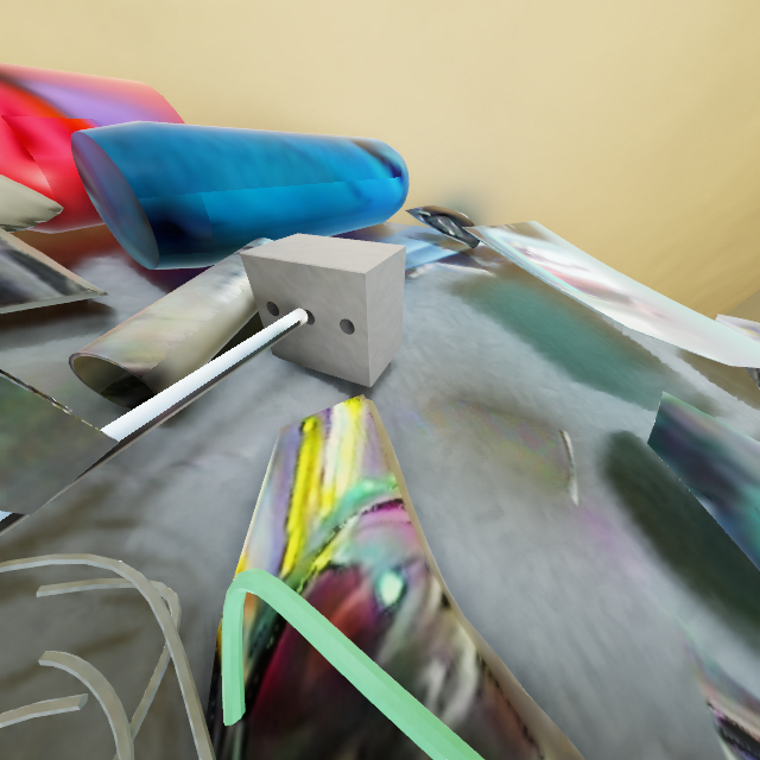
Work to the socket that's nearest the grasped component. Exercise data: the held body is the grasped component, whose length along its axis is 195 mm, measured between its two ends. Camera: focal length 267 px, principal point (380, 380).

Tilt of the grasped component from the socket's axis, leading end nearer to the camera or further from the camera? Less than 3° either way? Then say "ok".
ok

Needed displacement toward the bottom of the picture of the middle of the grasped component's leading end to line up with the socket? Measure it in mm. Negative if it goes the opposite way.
2.4

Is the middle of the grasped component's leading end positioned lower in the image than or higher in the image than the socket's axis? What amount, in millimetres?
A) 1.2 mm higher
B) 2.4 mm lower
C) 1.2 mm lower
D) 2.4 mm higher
D

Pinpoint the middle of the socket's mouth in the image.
(307, 317)

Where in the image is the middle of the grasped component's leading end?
(302, 315)

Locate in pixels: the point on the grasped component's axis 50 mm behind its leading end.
(222, 367)

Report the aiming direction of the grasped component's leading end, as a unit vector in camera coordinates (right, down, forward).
[0.40, -0.57, 0.71]

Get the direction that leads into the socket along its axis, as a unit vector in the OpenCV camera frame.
[0.43, -0.59, 0.69]

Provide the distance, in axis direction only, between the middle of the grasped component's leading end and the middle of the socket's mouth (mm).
1.0 mm
